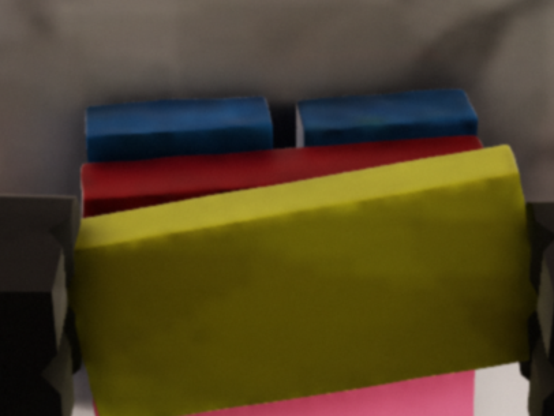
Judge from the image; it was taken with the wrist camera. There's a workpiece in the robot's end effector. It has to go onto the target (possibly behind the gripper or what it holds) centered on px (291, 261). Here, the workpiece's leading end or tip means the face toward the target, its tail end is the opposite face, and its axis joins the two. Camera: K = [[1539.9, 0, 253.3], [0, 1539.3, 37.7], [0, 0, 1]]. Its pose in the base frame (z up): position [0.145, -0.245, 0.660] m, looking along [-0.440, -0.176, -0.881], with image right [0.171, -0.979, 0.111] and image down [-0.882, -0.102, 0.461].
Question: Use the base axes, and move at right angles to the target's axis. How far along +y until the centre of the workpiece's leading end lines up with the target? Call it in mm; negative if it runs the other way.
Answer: -2
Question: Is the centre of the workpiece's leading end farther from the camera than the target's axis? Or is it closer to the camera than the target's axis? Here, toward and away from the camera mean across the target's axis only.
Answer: closer
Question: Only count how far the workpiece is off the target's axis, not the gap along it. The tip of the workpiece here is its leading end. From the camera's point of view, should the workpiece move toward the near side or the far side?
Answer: Toward the far side.
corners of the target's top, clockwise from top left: [78, 198], [497, 167], [487, 318], [91, 352]
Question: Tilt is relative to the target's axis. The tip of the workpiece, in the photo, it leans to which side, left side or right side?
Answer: right
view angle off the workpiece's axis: 28°
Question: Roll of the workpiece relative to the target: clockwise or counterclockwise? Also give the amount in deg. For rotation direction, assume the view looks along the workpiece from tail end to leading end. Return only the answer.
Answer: counterclockwise, 10°
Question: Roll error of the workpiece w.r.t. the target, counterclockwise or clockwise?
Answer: counterclockwise
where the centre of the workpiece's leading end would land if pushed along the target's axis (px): [287, 202]
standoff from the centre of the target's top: 12 mm
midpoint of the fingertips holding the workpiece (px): [300, 248]
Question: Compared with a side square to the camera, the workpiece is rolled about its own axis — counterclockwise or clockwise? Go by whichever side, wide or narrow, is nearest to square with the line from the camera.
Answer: counterclockwise
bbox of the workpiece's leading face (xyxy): [63, 142, 539, 391]
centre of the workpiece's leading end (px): [303, 271]
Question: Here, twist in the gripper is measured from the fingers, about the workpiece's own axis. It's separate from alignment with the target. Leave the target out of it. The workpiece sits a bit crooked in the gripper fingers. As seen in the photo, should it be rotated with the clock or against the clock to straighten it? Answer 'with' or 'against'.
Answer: with
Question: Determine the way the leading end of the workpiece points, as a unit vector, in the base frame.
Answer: [-0.12, -0.16, -0.98]
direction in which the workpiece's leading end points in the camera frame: [0.02, -0.33, 0.94]
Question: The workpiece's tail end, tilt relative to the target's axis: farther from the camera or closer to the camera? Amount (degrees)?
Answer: closer, 10°
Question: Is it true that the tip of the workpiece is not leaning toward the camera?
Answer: Yes
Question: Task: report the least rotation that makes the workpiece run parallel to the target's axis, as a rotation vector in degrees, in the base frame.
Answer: [9, -7, 0]
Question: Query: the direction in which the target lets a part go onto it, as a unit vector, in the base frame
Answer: [0.00, 0.00, -1.00]
